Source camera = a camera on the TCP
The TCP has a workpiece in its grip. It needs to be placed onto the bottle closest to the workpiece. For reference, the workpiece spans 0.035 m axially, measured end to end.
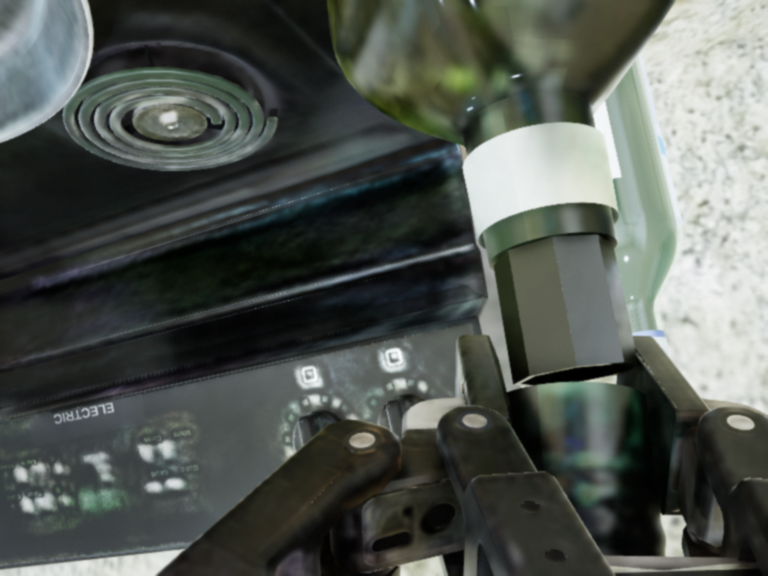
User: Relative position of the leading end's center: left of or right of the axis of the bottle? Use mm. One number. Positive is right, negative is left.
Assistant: -2.6

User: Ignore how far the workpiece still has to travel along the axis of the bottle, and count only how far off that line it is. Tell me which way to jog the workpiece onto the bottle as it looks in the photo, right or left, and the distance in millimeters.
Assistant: Right, 2.6 millimeters

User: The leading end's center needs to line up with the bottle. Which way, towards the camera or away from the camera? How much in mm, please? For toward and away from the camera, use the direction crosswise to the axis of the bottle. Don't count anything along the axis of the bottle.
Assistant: Away, 2.1 mm

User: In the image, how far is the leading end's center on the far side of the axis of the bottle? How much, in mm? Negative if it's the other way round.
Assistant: -2.1

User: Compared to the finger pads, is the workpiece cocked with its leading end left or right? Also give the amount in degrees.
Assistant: 0 degrees

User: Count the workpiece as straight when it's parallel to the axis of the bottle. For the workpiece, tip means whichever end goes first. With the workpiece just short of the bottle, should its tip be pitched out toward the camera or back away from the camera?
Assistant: Out toward the camera

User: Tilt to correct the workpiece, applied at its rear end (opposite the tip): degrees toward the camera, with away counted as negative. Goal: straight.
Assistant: -10°

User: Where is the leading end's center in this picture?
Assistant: [567, 403]

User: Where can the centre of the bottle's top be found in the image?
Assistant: [574, 375]

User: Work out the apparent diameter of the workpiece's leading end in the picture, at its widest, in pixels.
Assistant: 156 px

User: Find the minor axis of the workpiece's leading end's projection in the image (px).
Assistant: 41 px

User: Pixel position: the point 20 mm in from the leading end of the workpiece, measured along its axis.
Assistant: [575, 505]

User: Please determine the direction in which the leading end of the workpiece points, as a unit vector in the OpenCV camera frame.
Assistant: [0.02, -0.91, 0.41]

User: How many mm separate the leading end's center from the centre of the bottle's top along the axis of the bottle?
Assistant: 5.7 mm

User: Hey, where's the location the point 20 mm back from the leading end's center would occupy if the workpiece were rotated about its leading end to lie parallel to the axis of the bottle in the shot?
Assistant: [585, 506]

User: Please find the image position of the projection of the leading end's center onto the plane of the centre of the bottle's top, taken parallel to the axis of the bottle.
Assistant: [561, 376]

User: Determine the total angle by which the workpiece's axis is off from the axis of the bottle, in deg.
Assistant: 11 degrees
